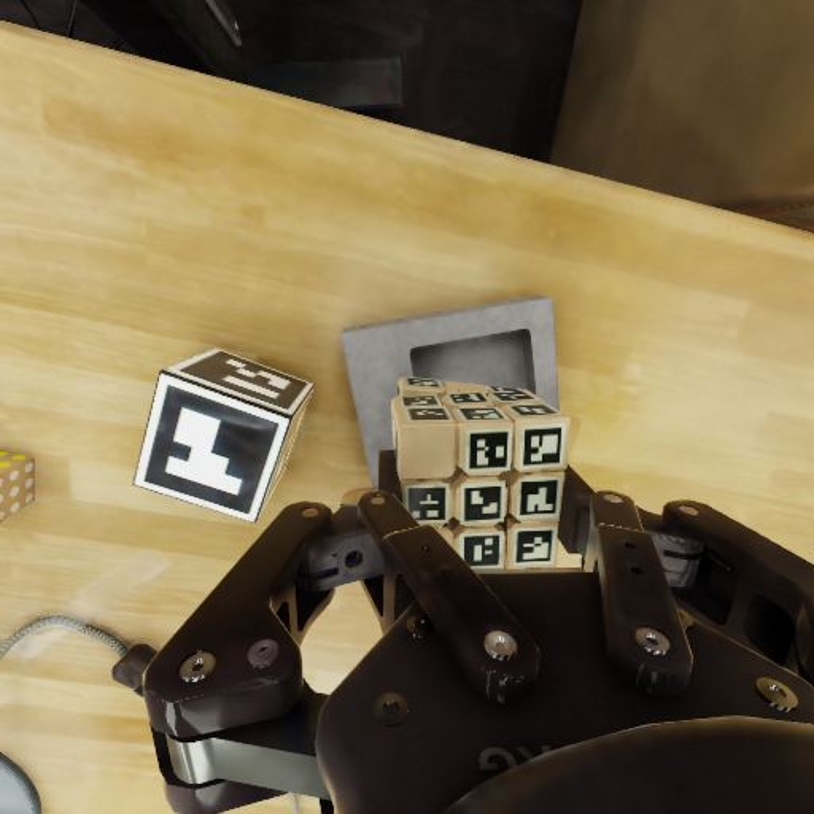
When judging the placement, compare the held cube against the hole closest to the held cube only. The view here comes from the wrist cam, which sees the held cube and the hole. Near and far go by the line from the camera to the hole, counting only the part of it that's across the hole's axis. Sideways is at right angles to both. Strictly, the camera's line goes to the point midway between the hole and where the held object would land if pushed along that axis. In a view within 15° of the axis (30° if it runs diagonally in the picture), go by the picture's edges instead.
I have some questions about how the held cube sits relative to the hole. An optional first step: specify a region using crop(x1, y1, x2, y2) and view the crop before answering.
crop(340, 270, 690, 620)
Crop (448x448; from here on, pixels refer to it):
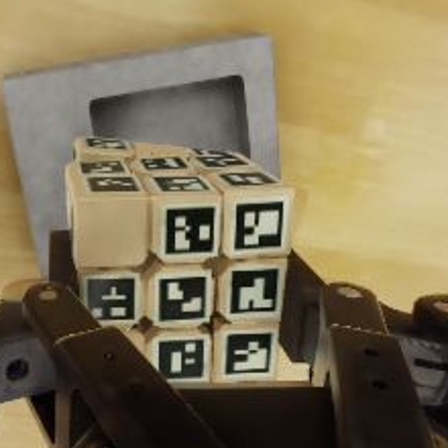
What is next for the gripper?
Roll the held cube 15 degrees anticlockwise, as seen from its tail end. Shift the held cube 19.7 mm to the right and 5.3 mm toward the viewer. Then push it straight in.
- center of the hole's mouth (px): [175, 161]
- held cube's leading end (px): [146, 219]
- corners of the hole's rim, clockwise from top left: [87, 99], [245, 73], [255, 218], [110, 242]
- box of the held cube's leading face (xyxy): [59, 135, 238, 295]
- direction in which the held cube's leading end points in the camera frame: [-0.04, -0.29, 0.96]
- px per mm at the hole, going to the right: 2.5
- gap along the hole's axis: 25.7 mm
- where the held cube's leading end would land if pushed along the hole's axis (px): [136, 195]
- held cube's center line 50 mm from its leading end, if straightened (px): [172, 289]
